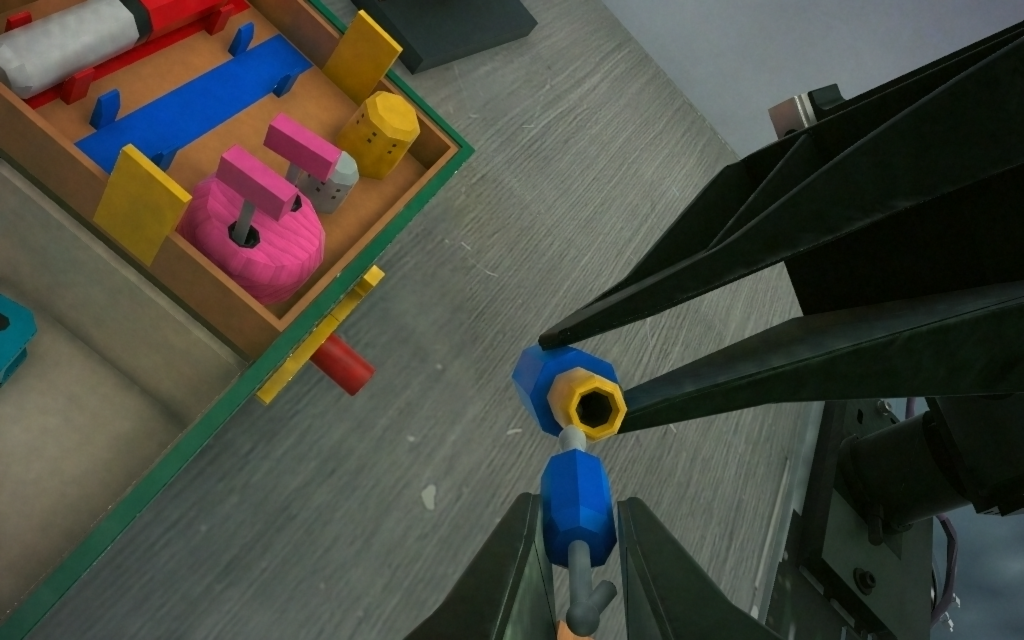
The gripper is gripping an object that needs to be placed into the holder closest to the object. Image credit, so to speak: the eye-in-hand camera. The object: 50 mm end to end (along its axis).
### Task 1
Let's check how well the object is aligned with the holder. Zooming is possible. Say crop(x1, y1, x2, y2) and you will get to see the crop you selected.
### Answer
crop(480, 380, 670, 570)
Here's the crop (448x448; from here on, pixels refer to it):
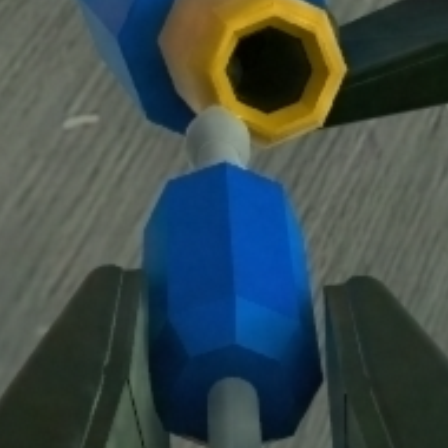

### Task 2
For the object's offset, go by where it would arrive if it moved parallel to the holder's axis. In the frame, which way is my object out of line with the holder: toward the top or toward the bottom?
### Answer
bottom

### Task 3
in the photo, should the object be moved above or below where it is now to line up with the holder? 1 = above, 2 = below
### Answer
1

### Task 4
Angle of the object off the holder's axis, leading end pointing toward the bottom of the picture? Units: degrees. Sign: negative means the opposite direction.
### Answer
-13.5

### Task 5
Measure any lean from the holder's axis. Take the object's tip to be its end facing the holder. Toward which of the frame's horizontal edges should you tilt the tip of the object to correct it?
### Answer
Toward the bottom edge

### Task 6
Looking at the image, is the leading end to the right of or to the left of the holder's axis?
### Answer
left

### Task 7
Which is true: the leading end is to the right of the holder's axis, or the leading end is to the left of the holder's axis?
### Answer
left

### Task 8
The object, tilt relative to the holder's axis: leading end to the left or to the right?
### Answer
right

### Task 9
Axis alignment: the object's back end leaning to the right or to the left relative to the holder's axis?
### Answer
left
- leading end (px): (215, 115)
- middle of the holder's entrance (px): (272, 71)
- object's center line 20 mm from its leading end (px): (224, 255)
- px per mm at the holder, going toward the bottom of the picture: 13.9
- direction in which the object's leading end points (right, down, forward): [0.05, -0.28, 0.96]
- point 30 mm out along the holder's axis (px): (369, 164)

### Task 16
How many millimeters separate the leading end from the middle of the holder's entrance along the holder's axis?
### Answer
Unclear from nearly end-on: about 0 to 6 mm. A look from the side would help.
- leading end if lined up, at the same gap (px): (275, 74)
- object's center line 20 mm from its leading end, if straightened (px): (264, 180)
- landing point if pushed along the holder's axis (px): (213, 111)
